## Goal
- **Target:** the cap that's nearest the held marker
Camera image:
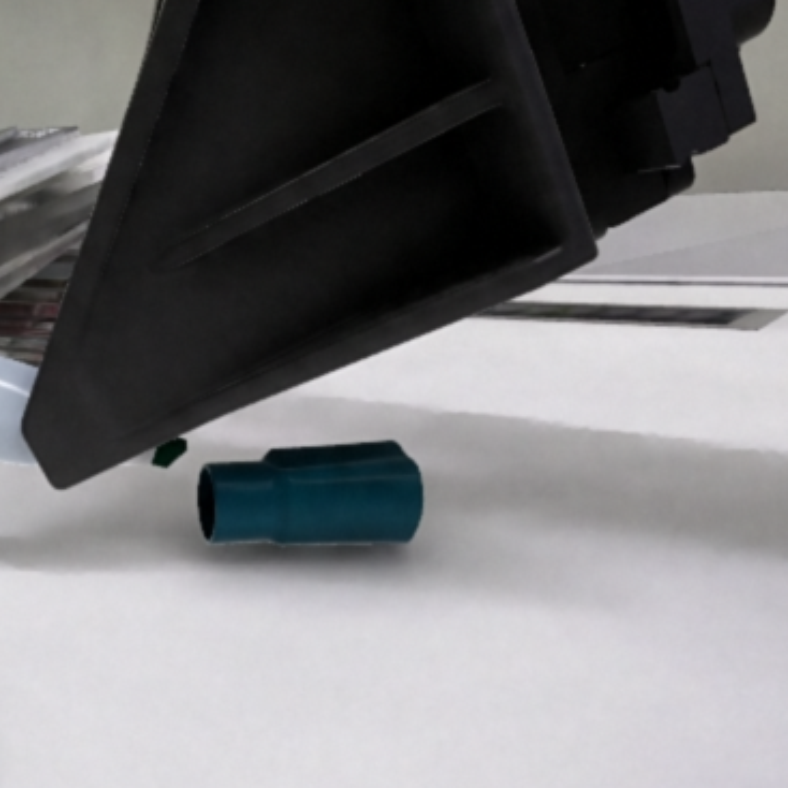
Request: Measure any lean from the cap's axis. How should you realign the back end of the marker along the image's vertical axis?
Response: Tilt it down
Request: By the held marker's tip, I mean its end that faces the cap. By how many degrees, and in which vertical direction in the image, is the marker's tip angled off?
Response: 16° down
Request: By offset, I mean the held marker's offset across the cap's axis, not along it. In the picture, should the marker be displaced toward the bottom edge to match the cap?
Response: Yes
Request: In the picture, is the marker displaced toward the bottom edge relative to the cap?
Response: No
